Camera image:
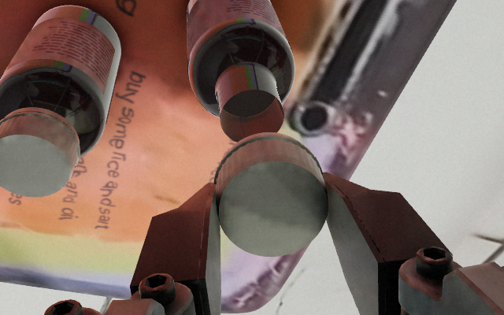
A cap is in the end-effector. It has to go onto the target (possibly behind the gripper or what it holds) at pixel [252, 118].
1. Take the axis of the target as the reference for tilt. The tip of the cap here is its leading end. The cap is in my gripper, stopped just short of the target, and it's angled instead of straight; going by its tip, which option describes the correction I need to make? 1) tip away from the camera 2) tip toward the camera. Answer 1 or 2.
2
